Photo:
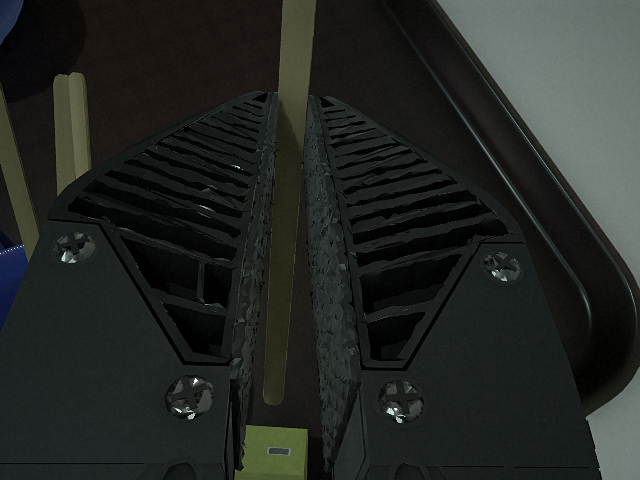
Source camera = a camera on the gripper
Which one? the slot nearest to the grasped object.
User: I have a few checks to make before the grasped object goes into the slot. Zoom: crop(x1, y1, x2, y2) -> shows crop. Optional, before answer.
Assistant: crop(170, 320, 330, 480)
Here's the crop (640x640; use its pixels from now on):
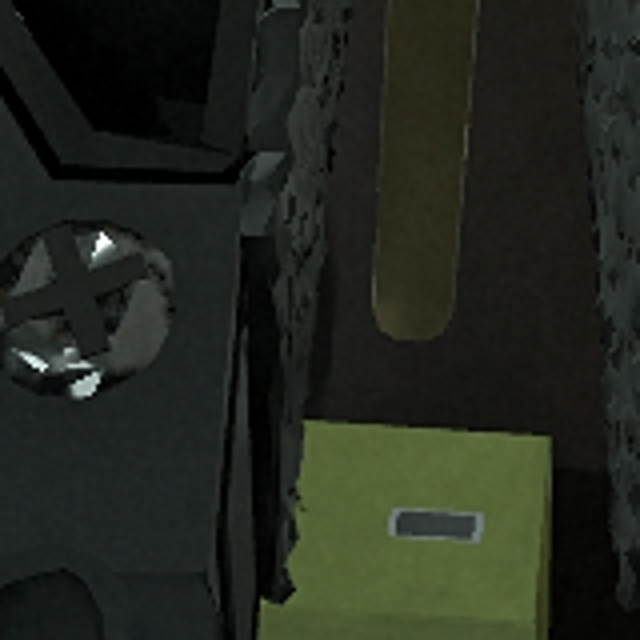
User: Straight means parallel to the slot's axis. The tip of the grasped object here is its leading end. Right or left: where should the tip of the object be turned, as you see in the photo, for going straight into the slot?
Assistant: right
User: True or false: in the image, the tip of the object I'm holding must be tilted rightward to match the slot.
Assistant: True
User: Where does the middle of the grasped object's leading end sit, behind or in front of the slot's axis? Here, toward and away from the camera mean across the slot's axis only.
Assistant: In front
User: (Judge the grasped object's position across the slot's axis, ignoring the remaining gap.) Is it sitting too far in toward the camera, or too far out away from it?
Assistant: Too far in toward the camera
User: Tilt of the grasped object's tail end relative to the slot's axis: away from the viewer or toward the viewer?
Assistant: Away
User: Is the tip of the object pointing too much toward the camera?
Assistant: Yes
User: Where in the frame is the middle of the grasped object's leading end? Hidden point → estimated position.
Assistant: (411, 333)
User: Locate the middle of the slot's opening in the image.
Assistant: (435, 524)
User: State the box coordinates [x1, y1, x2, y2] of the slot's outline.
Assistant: [394, 510, 476, 539]
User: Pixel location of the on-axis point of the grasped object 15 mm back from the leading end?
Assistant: (420, 198)
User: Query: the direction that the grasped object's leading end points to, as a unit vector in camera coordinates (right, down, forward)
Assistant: [-0.09, 0.82, 0.57]
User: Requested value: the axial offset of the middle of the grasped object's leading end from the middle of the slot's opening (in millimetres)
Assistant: 31.2
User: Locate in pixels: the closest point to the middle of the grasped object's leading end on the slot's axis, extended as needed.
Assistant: (424, 315)
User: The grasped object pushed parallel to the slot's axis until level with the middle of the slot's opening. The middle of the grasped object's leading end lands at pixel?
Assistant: (423, 542)
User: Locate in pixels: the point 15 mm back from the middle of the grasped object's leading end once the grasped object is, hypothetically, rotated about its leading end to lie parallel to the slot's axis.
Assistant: (403, 213)
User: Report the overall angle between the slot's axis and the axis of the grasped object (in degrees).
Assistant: 6.6
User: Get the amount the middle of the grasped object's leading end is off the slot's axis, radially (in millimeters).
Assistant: 1.8
